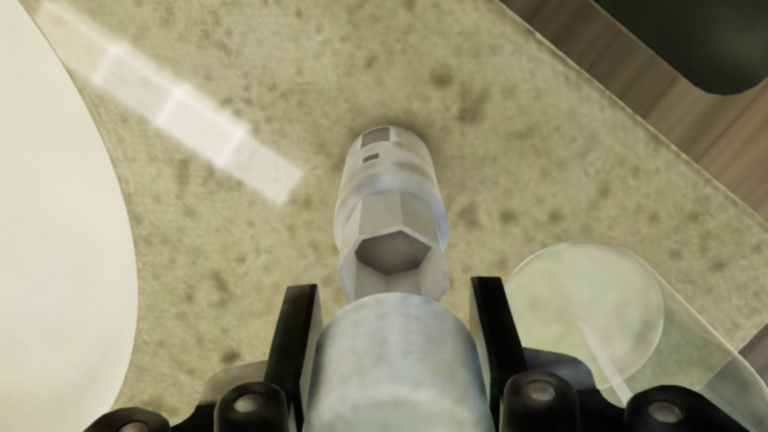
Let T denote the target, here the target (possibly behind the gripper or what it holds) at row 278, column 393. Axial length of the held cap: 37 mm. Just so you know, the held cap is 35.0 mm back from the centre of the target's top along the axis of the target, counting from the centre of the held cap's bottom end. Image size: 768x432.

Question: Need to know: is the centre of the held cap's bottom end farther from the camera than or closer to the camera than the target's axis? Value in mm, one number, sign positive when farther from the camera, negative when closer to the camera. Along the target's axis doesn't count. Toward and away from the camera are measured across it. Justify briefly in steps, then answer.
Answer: Leading end at (395, 360), target at (393, 278)
Gap along the axis ≈ 35.0 mm
Pushed straight on, it lands at (393, 291)
Its miss has a component of 13.7 px farther from the camera
Scale that way ≈ 3.47 px/mm
Offset = 13.7 / 3.47 = 3.9 mm
Answer: +3.9
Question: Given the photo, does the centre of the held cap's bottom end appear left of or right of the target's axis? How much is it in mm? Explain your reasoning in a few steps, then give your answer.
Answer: Leading end at (395, 360), target at (393, 278)
Gap along the axis ≈ 35.0 mm
Pushed straight on, it lands at (393, 291)
Its miss has a component of 0.9 px left
Scale that way ≈ 3.79 px/mm
Offset = 0.9 / 3.79 = 0.2 mm
Answer: 0.2 mm left
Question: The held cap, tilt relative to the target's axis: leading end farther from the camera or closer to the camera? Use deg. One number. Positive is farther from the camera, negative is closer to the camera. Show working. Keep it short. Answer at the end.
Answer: If it were straight, the held cap would be seen about 30° from end-on
It's seen about 32° from end-on
Its rear end leans 32 - 30 = 2° farther from the camera, so its leading end points closer to the camera
Answer: -2
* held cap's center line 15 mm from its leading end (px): (395, 401)
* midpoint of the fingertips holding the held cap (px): (394, 315)
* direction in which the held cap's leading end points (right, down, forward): [0.02, -0.34, 0.94]
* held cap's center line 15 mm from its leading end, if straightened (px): (397, 400)
